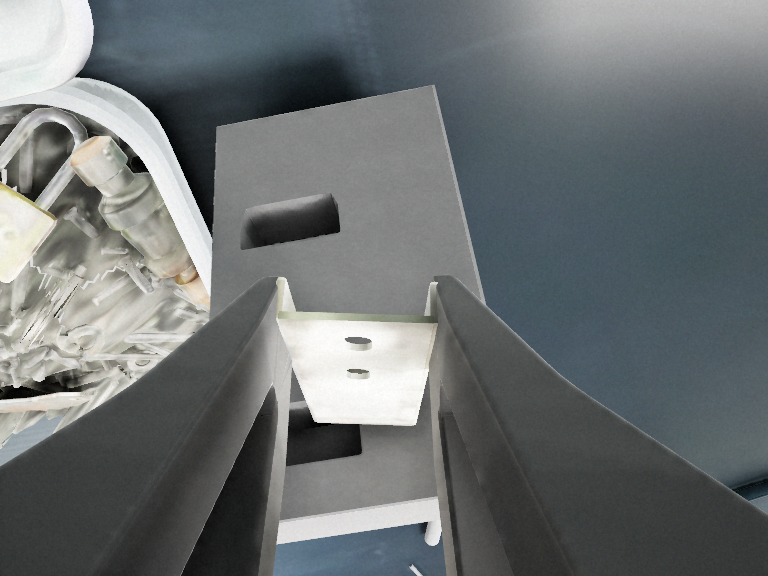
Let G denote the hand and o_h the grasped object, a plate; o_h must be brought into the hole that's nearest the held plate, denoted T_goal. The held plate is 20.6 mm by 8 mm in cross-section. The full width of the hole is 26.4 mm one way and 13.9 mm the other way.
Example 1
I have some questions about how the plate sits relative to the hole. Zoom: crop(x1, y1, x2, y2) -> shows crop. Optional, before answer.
crop(210, 150, 620, 560)
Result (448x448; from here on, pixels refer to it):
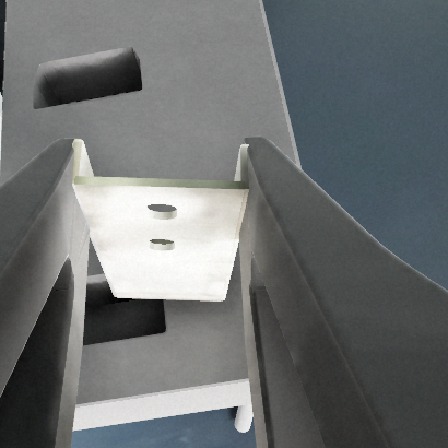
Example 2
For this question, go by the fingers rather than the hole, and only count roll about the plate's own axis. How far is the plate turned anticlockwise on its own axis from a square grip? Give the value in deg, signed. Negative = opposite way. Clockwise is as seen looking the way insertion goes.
-3
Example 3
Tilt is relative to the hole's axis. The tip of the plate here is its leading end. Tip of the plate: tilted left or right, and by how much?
Left by 9°
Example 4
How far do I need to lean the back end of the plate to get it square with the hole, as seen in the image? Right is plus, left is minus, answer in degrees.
-9°
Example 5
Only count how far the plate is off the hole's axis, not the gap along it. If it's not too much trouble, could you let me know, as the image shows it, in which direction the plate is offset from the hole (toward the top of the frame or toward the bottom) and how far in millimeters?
Toward the top of the frame, 2.7 mm
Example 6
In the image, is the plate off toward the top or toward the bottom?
Top
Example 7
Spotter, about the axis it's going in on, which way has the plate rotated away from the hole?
Clockwise
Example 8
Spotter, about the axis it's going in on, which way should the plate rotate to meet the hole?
Counterclockwise
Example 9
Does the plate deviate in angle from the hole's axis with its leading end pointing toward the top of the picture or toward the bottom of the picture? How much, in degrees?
6° up
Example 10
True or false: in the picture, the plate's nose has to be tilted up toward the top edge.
False
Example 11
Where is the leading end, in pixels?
[170, 278]
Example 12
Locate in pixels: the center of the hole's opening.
[96, 308]
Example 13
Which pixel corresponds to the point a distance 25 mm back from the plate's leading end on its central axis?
[167, 237]
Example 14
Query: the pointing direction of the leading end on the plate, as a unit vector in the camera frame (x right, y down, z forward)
[-0.01, 0.43, 0.90]
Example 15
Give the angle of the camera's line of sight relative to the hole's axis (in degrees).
24
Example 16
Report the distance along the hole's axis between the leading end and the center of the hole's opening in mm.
6.8 mm
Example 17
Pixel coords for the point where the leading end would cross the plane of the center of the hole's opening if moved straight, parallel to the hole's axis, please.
[175, 291]
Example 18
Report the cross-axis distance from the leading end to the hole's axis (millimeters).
15.9
